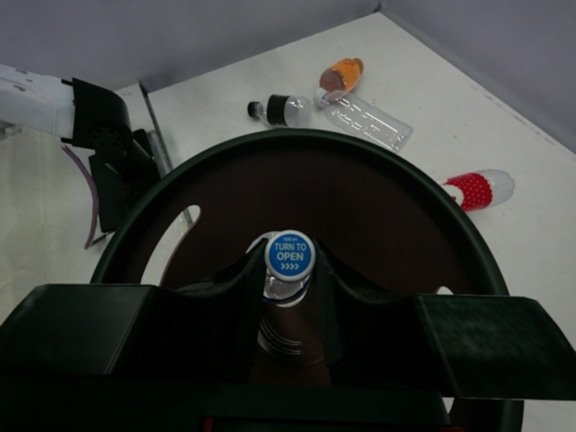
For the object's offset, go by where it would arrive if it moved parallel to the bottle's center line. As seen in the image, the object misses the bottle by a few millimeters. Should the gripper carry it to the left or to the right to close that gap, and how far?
To the left, 13.3 mm
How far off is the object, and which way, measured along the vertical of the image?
7.0 mm toward the bottom
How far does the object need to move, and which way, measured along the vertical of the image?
7.0 mm toward the top
